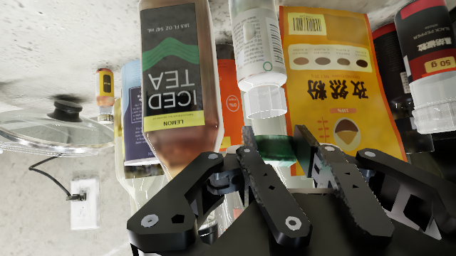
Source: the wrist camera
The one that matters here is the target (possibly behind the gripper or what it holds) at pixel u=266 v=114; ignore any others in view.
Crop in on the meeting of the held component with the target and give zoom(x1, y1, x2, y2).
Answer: zoom(200, 90, 300, 190)
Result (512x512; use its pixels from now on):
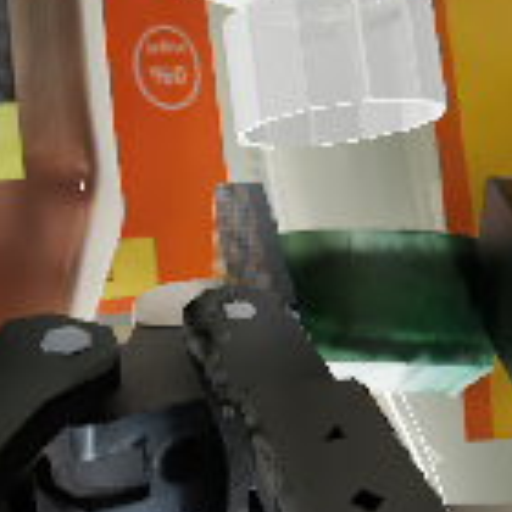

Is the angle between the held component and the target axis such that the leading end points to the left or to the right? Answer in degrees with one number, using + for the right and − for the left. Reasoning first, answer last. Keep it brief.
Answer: Leading end at [357, 242]
20 mm back along its center line: [359, 372]
If it were straight, that would be at [374, 371]
The difference has a component of 15.5 px to the left
At about 6.61 px/mm, that's 15.5 / 6.61 = 2.3 mm
Its back end leans asin(2.3 / 20) = 7° that way, so its leading end points to the right
Answer: 7

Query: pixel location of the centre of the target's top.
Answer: [339, 125]

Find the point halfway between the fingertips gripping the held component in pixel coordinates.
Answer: [368, 241]

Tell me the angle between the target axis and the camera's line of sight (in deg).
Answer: 79 deg

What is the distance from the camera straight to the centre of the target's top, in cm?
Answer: 19.0 cm

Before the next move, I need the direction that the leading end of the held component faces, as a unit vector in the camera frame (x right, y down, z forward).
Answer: [0.01, -0.99, 0.15]

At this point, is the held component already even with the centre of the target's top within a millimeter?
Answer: No

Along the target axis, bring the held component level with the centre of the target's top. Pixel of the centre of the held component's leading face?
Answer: [340, 123]

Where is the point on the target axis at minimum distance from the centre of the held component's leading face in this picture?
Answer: [355, 244]
